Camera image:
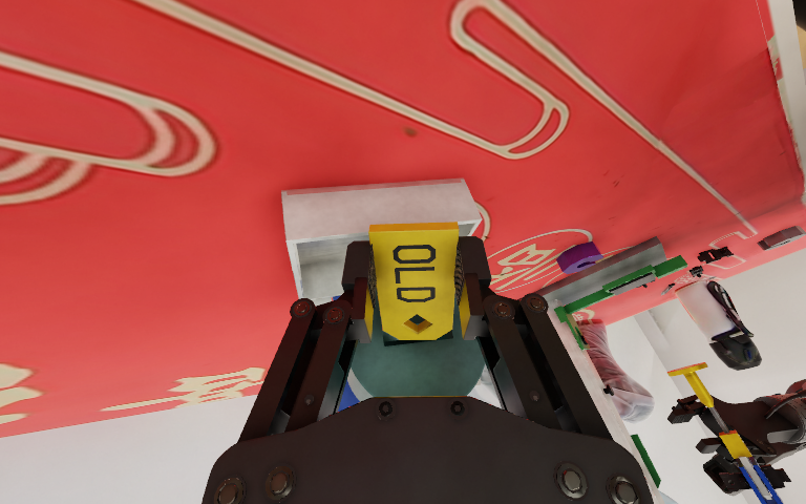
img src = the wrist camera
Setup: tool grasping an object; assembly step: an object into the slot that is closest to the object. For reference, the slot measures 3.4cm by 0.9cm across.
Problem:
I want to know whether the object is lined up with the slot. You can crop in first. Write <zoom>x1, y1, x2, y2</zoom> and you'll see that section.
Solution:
<zoom>310, 200, 510, 400</zoom>
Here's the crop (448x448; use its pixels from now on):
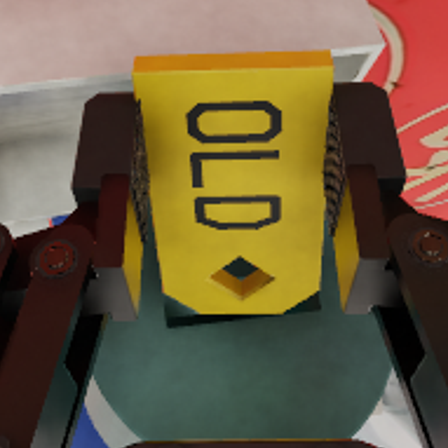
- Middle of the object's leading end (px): (241, 304)
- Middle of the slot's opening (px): (242, 298)
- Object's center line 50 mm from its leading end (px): (233, 108)
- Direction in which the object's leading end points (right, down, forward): [0.05, 0.78, 0.62]
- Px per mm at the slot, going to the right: 4.6
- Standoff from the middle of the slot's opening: 9 mm
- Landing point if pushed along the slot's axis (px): (233, 315)
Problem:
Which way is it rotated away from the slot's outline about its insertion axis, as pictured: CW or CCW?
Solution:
CW
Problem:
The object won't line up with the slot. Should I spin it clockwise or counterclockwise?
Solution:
Spin it 11.5° counterclockwise.
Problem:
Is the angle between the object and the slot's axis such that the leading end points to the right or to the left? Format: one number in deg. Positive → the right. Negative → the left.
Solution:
11.6
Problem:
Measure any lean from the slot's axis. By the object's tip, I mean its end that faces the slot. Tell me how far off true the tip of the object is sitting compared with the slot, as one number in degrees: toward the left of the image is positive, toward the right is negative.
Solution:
-11.6°
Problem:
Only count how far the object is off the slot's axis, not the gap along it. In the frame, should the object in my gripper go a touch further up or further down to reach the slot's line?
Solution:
up
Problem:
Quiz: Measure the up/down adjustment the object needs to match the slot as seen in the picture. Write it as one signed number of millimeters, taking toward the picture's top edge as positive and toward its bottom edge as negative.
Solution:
+4 mm
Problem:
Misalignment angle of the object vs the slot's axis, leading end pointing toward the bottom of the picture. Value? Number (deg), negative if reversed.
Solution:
20.7
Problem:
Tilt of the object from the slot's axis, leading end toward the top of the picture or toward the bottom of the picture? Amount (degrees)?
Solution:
Down, 20.7°
